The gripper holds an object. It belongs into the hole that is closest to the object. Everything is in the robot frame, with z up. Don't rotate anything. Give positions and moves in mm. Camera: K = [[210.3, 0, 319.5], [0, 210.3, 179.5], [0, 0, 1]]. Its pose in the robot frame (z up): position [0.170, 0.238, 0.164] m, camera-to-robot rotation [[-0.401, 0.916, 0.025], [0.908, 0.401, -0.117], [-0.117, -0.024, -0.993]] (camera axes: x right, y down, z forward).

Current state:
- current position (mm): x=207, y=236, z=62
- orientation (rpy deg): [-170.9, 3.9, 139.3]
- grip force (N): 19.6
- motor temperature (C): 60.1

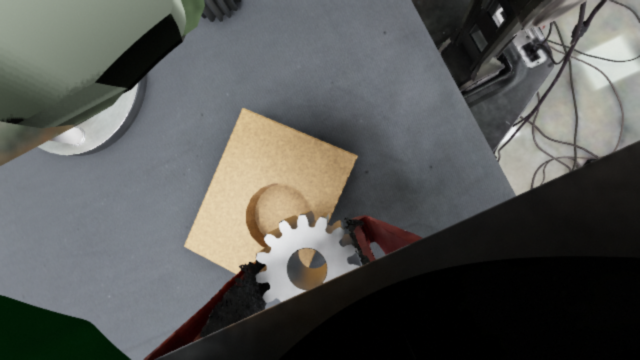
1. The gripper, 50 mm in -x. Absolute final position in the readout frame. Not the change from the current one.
x=157, y=236, z=62
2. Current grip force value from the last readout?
19.6 N
